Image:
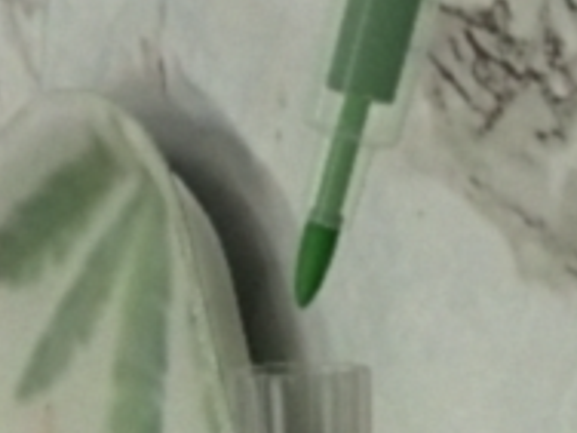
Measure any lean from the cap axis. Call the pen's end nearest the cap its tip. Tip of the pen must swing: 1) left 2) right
2
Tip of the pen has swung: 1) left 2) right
1
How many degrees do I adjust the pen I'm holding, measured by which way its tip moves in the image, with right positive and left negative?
16.8°
